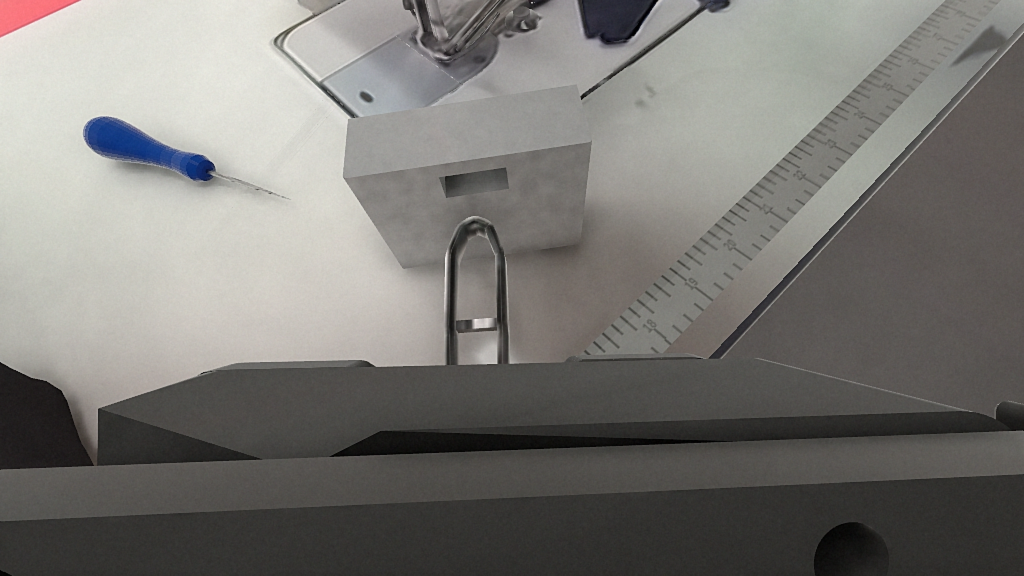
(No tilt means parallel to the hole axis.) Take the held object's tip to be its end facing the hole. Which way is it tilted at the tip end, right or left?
right
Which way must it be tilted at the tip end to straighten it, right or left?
left
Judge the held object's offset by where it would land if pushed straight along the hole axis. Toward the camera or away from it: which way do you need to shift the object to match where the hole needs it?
Toward
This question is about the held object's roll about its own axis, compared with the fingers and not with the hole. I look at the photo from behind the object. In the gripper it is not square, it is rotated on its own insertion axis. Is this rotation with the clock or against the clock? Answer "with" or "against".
against
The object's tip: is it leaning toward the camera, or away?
toward
